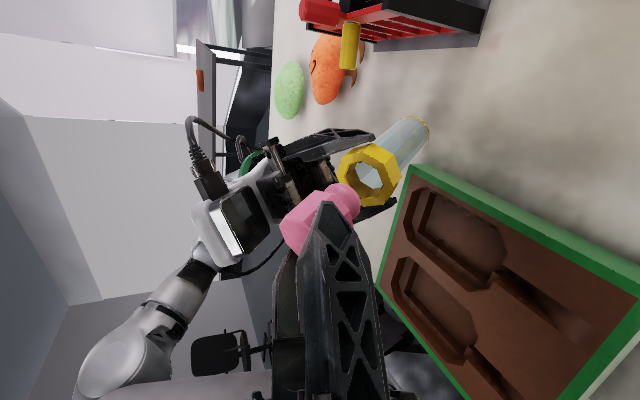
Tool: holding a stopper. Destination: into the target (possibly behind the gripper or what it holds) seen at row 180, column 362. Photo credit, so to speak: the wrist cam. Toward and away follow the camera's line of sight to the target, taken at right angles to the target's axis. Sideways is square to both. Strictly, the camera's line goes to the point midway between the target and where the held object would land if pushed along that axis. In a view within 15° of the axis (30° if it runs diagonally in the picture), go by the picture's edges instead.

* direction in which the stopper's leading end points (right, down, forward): [0.60, -0.55, 0.58]
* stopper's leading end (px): (345,197)
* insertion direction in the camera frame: [0.56, -0.49, 0.67]
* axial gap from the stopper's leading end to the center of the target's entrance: 22.0 mm
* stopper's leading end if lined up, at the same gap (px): (344,198)
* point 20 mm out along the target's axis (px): (346,197)
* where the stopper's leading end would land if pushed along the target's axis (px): (364,179)
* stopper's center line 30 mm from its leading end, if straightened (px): (313,228)
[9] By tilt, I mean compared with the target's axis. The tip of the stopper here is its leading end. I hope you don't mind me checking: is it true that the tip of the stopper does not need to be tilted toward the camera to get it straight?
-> Yes
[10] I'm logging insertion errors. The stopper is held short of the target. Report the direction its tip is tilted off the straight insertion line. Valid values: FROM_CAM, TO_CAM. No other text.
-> TO_CAM
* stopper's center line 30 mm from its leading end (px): (311,231)
